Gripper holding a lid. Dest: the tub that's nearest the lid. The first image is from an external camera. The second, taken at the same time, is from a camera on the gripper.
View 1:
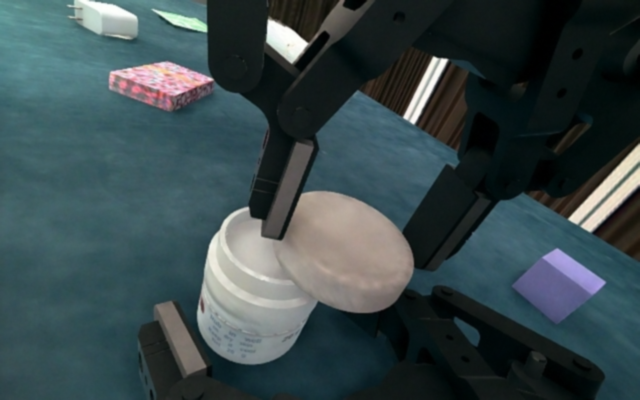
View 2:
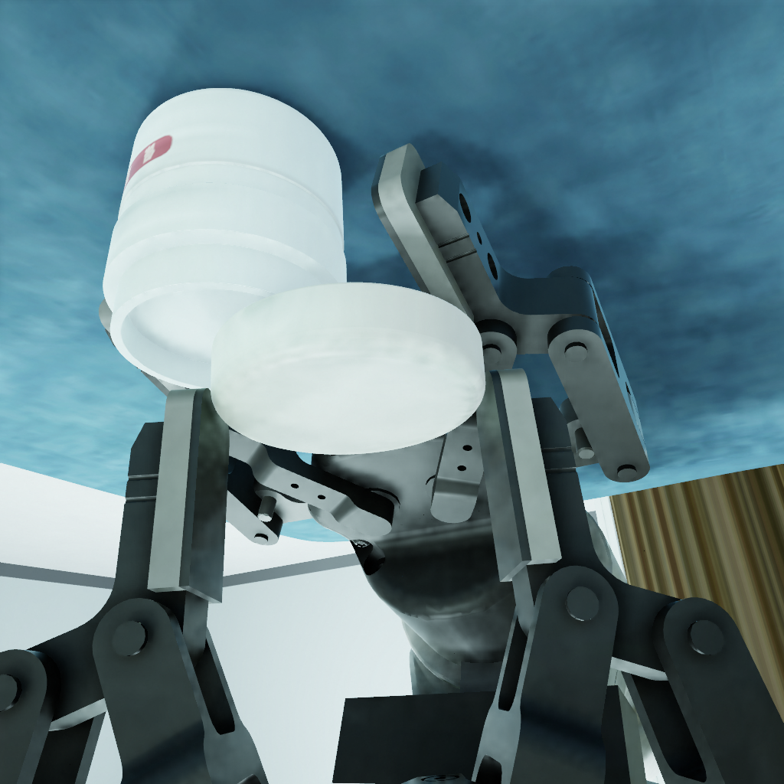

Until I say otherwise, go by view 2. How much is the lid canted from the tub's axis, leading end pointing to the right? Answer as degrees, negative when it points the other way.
-1
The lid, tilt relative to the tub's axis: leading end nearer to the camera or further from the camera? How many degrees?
Nearer, 1°
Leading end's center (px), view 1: [339, 253]
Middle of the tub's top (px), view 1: [277, 239]
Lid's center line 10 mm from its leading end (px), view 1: [349, 235]
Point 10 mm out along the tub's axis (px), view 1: [284, 220]
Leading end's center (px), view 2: [349, 358]
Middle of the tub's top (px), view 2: [227, 347]
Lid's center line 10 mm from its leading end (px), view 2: [350, 402]
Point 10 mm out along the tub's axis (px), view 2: [223, 391]
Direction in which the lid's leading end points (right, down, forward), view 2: [-0.06, -0.90, 0.42]
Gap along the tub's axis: 2 mm
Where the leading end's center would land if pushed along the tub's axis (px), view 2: [349, 351]
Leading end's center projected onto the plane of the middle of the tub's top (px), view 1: [337, 256]
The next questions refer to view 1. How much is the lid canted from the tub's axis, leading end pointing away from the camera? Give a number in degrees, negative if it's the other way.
1
